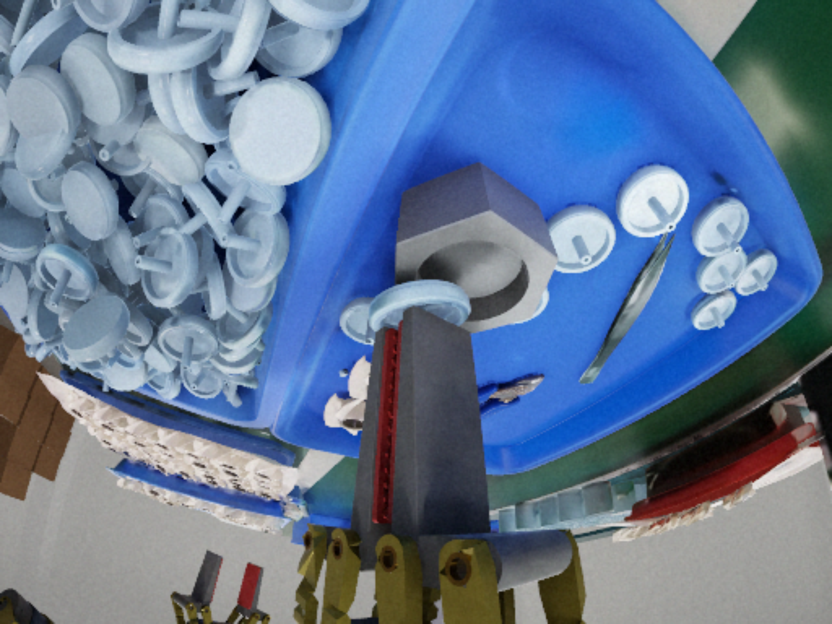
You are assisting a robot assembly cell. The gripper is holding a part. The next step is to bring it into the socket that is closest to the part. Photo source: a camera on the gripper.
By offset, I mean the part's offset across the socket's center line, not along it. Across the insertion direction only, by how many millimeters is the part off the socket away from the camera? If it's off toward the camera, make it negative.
+1.7 mm

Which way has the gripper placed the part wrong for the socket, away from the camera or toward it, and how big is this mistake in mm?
Away from the camera, 1.7 mm.

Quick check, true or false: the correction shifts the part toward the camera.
True

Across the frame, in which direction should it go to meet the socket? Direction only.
right

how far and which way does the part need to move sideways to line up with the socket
17.7 mm right

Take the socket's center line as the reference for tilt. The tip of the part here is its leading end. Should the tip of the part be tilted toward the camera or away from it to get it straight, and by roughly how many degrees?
Away from the camera, 17°

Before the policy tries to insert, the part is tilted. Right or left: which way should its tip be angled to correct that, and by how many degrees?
Right, 8 degrees

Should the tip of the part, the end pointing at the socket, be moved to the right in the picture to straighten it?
Yes

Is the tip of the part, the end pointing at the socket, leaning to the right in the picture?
No
